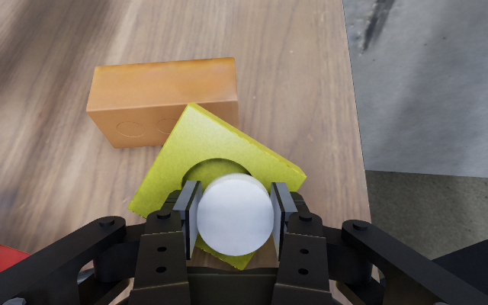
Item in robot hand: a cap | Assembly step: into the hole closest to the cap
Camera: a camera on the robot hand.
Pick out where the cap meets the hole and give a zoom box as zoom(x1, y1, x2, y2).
zoom(120, 110, 310, 300)
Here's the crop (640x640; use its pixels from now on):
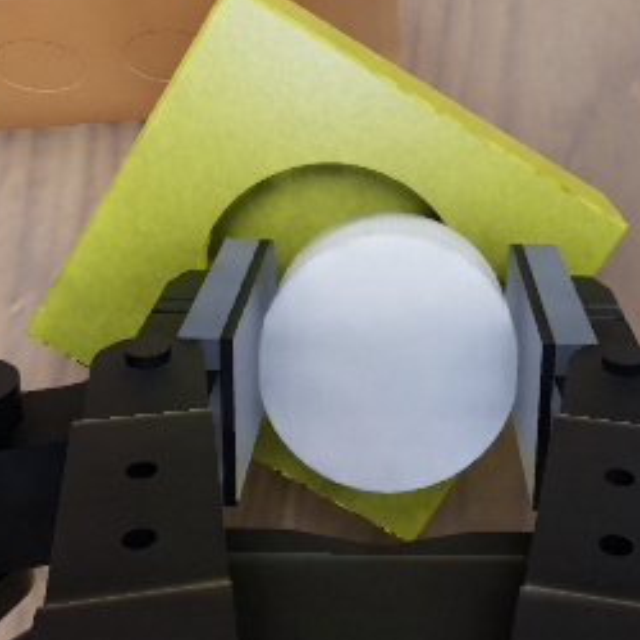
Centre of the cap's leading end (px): (389, 328)
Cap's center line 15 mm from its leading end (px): (388, 358)
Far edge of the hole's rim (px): (323, 420)
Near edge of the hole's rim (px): (338, 162)
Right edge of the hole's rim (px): (465, 302)
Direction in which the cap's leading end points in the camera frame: [-0.02, -0.11, 0.99]
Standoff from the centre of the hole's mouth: 4 mm
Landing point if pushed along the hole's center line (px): (389, 319)

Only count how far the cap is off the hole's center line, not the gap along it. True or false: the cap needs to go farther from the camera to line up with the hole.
False

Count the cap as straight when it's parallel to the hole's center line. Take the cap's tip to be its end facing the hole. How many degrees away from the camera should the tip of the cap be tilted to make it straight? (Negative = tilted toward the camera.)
-6°

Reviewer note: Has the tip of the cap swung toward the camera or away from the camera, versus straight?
The tip has swung 6° away from the camera.

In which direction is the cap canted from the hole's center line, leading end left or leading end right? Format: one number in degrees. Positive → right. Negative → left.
+1

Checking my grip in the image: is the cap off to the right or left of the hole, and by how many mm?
Right, 10 mm

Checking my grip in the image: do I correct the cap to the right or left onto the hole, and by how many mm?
Left, 10 mm
